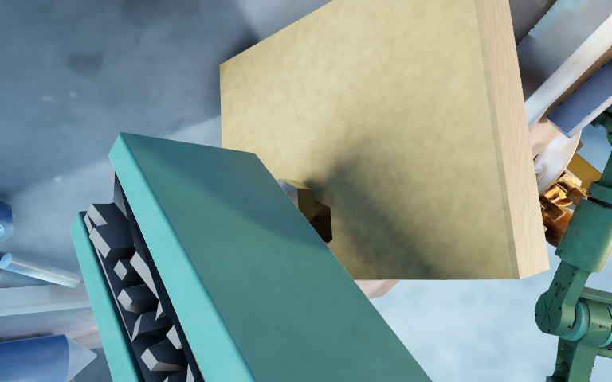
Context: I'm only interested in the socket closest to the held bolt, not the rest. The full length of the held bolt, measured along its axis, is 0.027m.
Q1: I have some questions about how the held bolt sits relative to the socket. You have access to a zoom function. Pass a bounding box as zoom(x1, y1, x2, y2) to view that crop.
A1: zoom(190, 120, 370, 300)
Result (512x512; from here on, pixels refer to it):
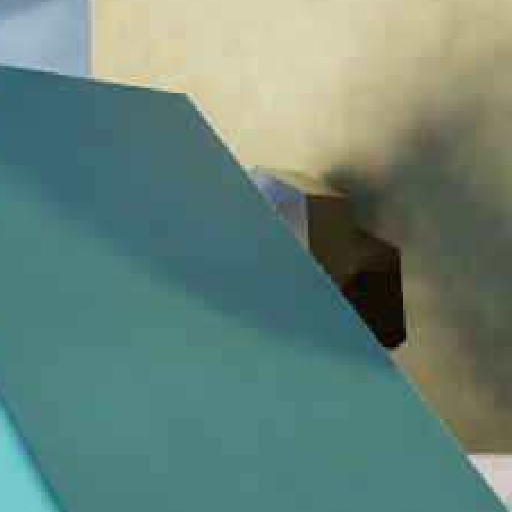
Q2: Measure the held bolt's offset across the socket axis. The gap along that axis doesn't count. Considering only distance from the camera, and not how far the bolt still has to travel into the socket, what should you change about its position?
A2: Move it closer to the camera
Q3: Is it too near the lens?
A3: No
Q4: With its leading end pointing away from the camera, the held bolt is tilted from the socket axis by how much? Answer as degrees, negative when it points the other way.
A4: 0
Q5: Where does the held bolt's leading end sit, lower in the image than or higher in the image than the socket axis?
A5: higher
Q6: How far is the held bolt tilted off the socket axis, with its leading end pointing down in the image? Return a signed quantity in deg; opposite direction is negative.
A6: 0
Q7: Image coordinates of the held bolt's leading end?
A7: (305, 244)
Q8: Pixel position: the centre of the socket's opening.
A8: (341, 301)
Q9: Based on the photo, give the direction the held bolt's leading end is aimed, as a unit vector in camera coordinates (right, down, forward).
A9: [0.66, 0.07, 0.75]
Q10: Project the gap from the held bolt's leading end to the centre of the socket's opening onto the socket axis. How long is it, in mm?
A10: 2 mm
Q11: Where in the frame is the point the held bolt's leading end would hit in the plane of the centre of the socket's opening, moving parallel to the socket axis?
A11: (326, 246)
